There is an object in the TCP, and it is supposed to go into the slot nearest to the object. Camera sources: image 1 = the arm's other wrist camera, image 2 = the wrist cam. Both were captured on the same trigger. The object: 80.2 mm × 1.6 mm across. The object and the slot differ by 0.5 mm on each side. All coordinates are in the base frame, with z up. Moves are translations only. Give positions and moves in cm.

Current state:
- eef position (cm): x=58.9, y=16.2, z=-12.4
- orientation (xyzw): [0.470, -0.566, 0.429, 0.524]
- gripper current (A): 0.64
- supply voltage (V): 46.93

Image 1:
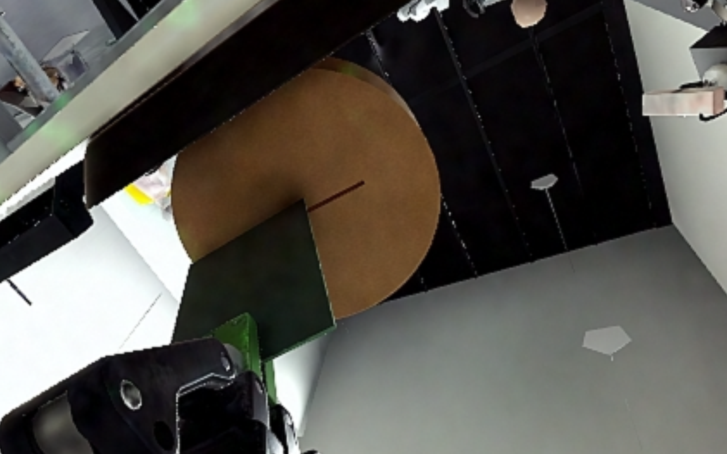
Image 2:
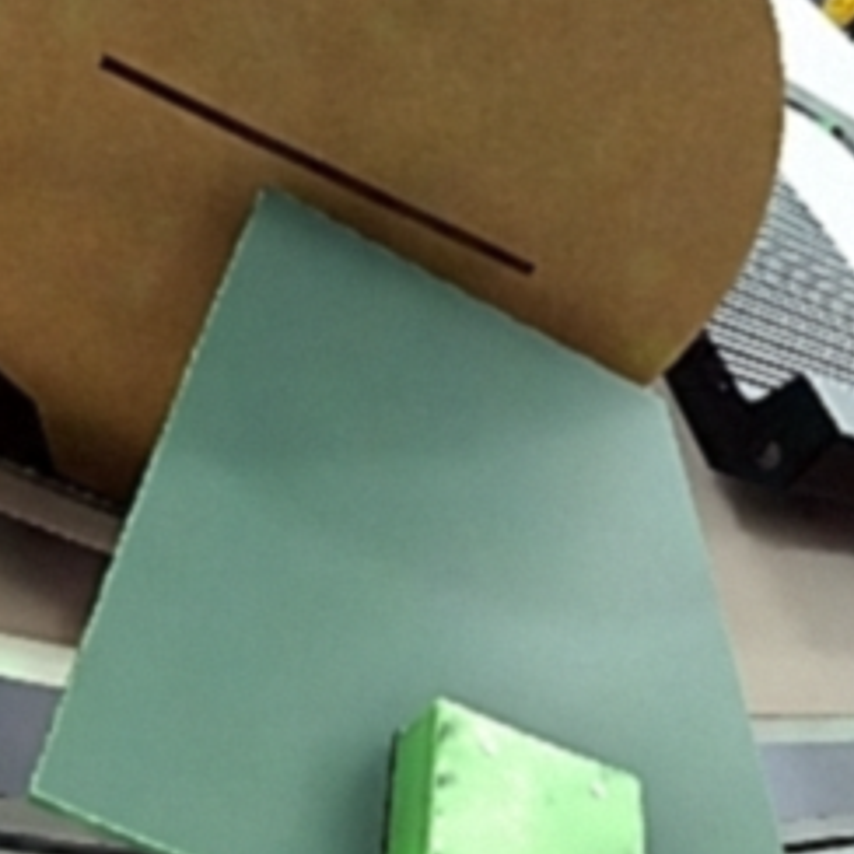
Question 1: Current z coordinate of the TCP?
-12.4 cm
